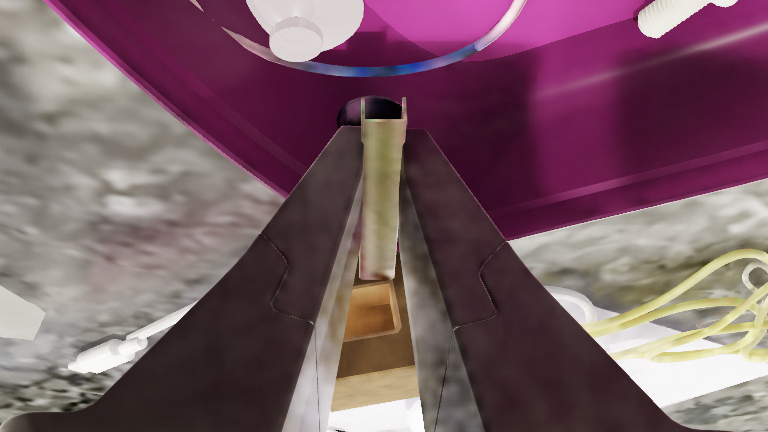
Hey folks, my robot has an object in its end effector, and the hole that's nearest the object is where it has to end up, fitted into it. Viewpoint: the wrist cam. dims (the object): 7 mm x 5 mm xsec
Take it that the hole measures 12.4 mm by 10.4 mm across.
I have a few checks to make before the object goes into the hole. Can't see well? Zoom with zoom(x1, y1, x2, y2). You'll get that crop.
zoom(240, 150, 480, 390)
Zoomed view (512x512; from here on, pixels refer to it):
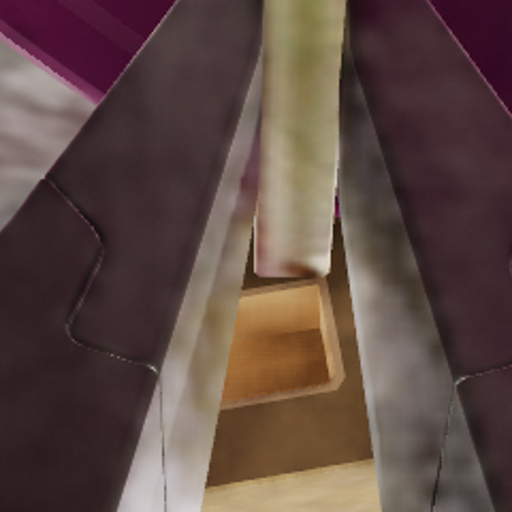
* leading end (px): x=291, y=253
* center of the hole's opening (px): x=264, y=343
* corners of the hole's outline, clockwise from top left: x=192, y=305, x=318, y=284, x=337, y=382, x=207, y=404
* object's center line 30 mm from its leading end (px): x=300, y=64
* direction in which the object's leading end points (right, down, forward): [-0.03, 0.56, 0.83]
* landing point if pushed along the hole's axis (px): x=294, y=287
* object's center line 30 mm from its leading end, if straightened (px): x=278, y=90

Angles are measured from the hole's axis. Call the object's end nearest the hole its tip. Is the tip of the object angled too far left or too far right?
Too far left

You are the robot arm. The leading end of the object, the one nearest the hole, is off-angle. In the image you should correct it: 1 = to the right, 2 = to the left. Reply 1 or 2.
1

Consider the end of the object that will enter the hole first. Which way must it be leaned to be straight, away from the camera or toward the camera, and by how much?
Away from the camera, 4°

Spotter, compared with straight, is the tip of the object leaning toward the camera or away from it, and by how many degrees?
Toward the camera, 4°

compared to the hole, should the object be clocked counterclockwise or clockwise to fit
counterclockwise

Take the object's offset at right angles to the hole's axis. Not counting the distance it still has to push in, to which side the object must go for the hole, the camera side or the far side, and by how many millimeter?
To the camera side, 6 mm.

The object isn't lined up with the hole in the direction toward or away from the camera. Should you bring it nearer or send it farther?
Nearer
